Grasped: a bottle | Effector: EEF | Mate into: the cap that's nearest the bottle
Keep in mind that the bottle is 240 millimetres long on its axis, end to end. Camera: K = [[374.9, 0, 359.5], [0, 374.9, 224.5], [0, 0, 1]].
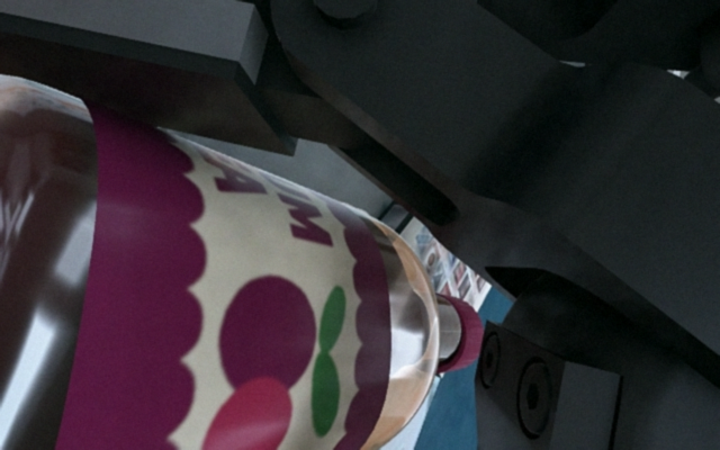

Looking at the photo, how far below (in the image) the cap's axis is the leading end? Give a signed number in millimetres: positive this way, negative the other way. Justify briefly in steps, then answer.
Leading end at [429, 327], cap at [429, 331]
Gap along the axis ≈ 4.1 mm
Pushed straight in, it lands at [434, 327]
Its miss has a component of 4.6 px toward the top of the picture
Scale that way ≈ 2.65 px/mm
Offset = 4.6 / 2.65 = 1.7 mm
Answer: -1.7
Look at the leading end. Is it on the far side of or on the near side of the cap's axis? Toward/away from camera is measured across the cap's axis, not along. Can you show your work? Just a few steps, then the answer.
Leading end at [429, 327], cap at [429, 331]
Gap along the axis ≈ 4.1 mm
Pushed straight in, it lands at [434, 327]
Its miss has a component of 5.3 px to the near side
Scale that way ≈ 2.29 px/mm
Offset = 5.3 / 2.29 = 2.3 mm
Answer: near side
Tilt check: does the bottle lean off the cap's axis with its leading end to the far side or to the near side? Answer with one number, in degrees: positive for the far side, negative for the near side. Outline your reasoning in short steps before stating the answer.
If it were straight, the bottle would be seen about 28° from end-on
It's seen about 26° from end-on
Its tail end leans 28 - 26 = 2° to the near side, so its leading end points to the far side
Answer: +2
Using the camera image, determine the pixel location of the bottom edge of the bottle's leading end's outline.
[431, 362]
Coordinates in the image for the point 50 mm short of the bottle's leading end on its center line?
[350, 327]
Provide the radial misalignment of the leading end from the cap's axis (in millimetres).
2.9 mm
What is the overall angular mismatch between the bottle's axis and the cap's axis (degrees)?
2°
